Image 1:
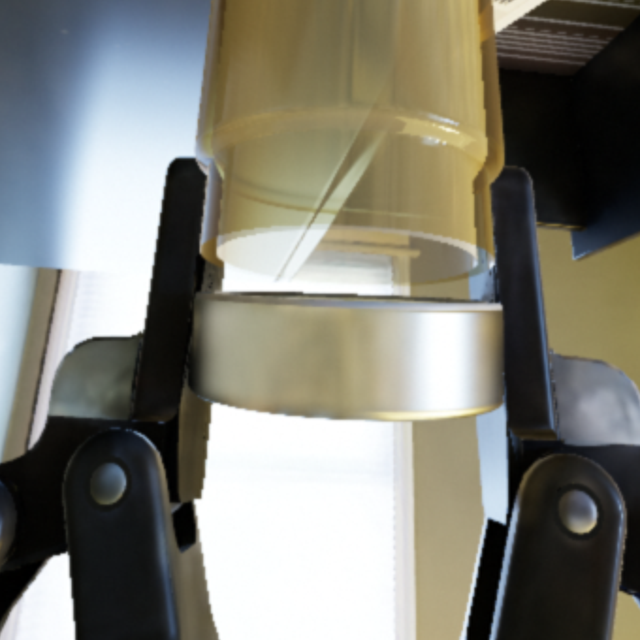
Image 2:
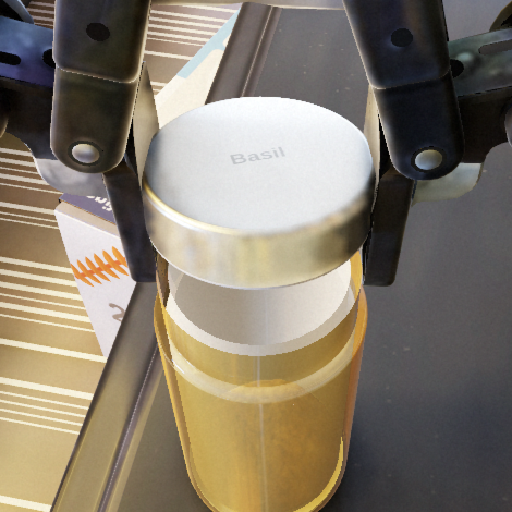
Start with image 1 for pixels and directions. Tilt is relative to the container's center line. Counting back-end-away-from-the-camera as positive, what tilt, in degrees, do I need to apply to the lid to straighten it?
-10 degrees

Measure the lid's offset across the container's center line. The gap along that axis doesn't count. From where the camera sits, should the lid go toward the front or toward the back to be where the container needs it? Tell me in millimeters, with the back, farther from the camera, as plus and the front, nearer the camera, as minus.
-11 mm

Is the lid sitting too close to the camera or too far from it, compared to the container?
Too far
